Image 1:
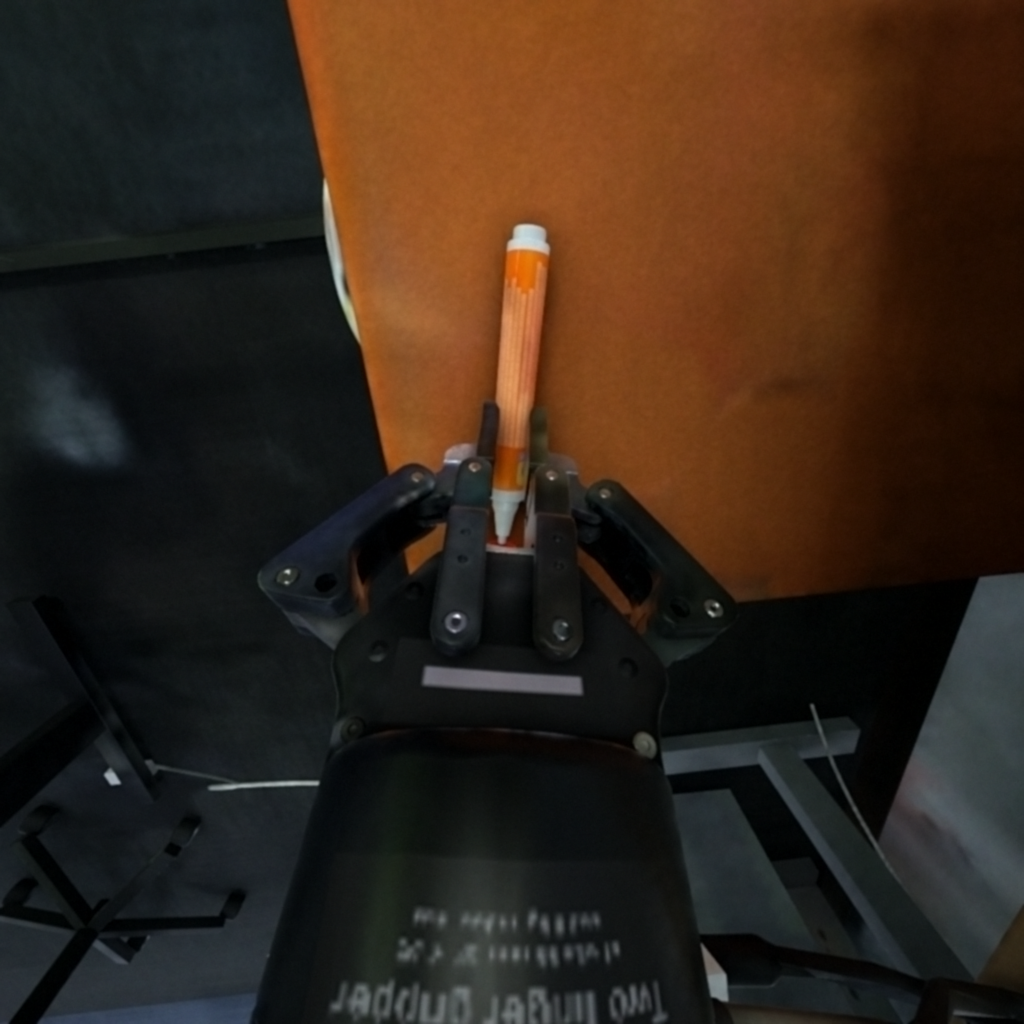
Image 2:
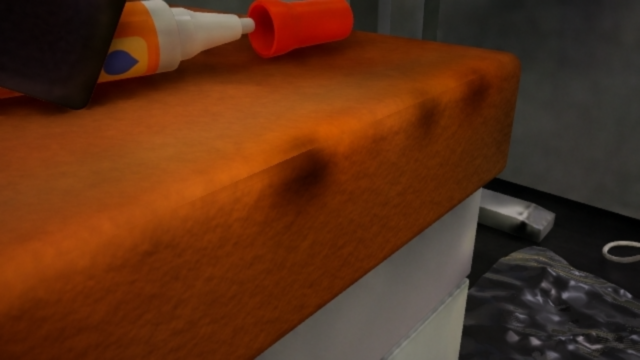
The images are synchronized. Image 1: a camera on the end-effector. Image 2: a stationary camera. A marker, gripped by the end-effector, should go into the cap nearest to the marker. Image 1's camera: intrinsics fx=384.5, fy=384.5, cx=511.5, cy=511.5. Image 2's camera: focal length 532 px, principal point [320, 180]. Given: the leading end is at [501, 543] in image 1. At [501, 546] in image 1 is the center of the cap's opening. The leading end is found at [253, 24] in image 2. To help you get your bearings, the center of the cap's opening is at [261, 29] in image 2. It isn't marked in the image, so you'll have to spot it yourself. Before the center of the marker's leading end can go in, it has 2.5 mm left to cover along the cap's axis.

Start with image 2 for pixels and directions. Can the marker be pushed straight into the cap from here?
Yes. It's lined up and straight, so slide it straight in.
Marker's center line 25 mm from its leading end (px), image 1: [506, 494]
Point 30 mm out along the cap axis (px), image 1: [507, 488]
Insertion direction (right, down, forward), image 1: [-0.10, 0.93, 0.34]
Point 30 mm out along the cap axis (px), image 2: [151, 44]
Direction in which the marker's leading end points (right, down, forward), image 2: [0.78, -0.27, 0.56]
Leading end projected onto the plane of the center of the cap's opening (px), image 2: [261, 23]
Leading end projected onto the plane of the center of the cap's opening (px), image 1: [501, 548]
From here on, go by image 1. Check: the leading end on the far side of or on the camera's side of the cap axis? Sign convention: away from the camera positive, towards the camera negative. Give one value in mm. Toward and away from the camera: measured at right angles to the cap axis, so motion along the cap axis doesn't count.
-1.6
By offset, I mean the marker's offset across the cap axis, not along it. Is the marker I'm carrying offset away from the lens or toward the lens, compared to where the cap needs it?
It's offset toward the lens.
